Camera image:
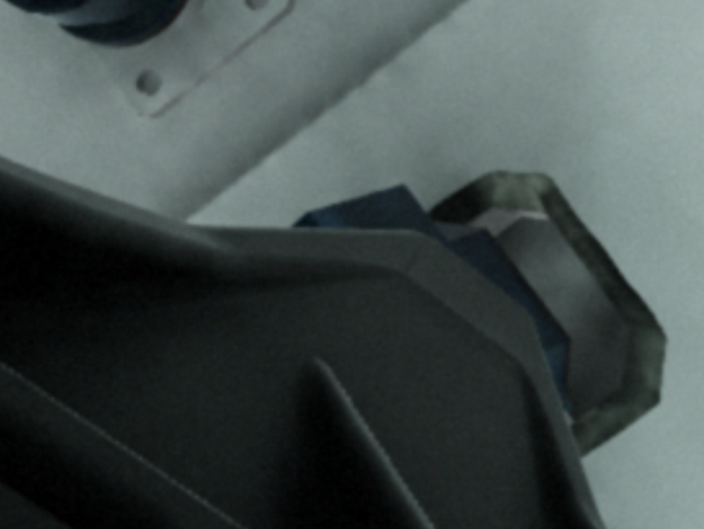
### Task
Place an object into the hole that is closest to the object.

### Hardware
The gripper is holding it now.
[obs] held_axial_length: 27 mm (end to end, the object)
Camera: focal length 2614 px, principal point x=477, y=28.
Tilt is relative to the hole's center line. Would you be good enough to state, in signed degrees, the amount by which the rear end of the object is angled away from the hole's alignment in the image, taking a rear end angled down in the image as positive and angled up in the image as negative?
+13°
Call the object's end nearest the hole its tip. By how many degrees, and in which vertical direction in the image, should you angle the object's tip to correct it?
13° down
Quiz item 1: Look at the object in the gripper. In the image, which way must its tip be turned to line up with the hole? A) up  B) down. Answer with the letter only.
B
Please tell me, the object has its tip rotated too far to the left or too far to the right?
Too far to the right.
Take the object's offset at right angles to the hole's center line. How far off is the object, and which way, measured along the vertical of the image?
1.0 mm toward the bottom
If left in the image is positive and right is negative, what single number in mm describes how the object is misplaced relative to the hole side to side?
+3.0 mm
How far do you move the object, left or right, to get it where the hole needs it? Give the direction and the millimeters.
3.0 mm right
